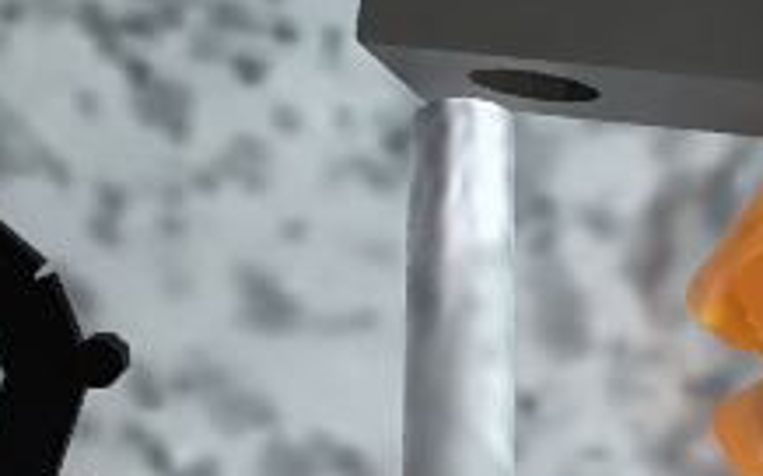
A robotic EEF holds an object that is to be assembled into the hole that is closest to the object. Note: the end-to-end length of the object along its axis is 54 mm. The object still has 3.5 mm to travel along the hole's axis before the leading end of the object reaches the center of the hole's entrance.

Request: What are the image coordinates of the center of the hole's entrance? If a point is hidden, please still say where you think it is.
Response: (533, 86)

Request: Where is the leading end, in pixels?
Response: (462, 121)

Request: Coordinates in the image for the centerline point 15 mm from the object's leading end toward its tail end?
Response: (460, 305)

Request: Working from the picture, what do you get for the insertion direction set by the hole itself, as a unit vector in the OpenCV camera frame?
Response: [0.14, -0.99, 0.03]

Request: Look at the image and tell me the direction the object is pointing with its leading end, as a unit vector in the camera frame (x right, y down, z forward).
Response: [-0.01, -0.95, 0.30]

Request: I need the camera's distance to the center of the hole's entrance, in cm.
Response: 14.9 cm

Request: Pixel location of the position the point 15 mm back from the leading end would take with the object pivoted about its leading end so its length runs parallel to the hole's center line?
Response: (434, 316)

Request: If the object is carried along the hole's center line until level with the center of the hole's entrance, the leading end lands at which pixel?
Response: (468, 77)

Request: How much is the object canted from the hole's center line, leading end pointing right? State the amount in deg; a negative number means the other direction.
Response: -7

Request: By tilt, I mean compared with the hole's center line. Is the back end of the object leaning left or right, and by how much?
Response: Right, 7°

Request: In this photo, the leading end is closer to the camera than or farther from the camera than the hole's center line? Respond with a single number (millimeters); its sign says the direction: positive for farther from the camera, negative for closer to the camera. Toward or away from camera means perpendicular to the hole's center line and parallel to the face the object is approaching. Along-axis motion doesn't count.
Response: 0

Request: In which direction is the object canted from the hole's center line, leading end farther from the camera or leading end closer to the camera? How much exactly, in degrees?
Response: 17 degrees farther

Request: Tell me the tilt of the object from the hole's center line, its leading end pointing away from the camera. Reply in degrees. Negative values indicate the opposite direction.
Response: +17

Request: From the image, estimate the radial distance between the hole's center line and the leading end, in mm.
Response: 5
